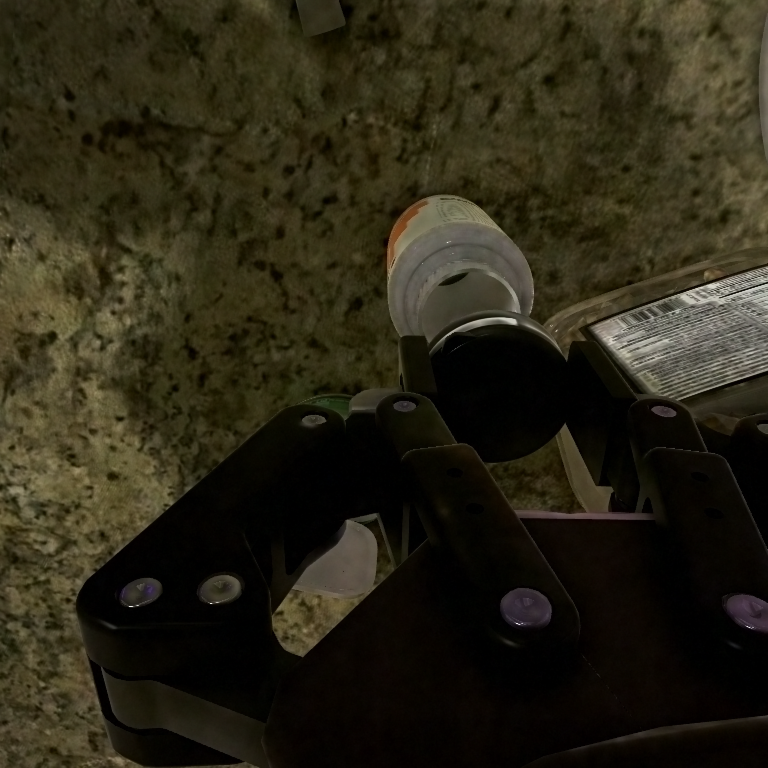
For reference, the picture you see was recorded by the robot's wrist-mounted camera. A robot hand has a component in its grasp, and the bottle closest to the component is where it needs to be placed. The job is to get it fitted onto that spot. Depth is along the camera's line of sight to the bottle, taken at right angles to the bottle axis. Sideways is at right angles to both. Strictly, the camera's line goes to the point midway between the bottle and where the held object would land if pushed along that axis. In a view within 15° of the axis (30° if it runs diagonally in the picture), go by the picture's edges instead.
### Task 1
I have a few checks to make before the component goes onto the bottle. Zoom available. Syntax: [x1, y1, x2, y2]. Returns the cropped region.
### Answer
[330, 220, 590, 480]
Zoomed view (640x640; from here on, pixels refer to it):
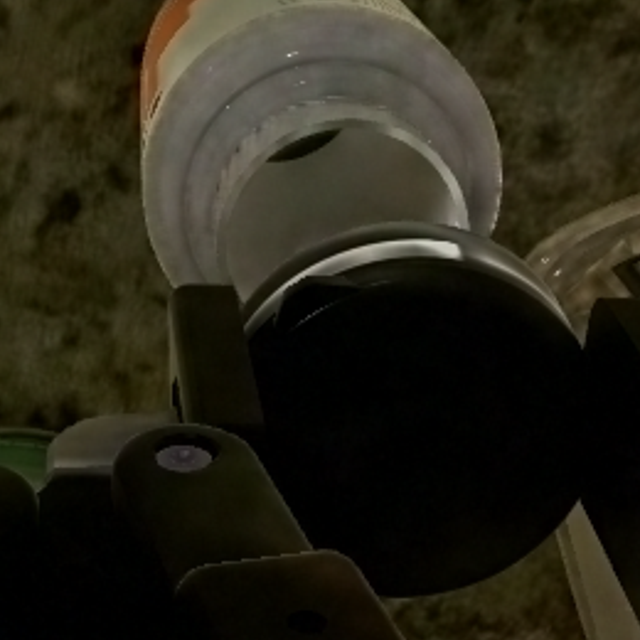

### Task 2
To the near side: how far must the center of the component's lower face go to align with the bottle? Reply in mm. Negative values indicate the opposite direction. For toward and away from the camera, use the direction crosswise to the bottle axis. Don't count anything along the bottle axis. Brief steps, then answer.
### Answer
Leading end at (393, 385), bottle at (342, 243)
Gap along the axis ≈ 25.1 mm
Pushed straight on, it lands at (363, 308)
Its miss has a component of 68.4 px to the far side
Scale that way ≈ 7.41 px/mm
Offset = 68.4 / 7.41 = 9.2 mm
Answer: +9.2

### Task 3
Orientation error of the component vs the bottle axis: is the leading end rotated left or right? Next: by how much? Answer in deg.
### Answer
Right, 3°

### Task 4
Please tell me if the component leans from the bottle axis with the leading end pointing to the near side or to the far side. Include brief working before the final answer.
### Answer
Leading end at (393, 385)
10 mm back along its center line: (405, 428)
If it were straight, that would be at (407, 422)
The difference has a component of 5.3 px to the far side
At about 8.41 px/mm, that's 5.3 / 8.41 = 0.6 mm
Its rear end leans asin(0.6 / 10) = 3° that way, so its leading end points to the near side
Answer: Near side
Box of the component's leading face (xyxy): [216, 220, 573, 534]
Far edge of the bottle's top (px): (384, 352)
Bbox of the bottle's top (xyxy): [215, 118, 469, 360]
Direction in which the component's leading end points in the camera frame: [0.02, -0.47, 0.88]
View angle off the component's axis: 29°
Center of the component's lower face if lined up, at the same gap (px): (369, 313)
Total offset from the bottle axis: 9.2 mm
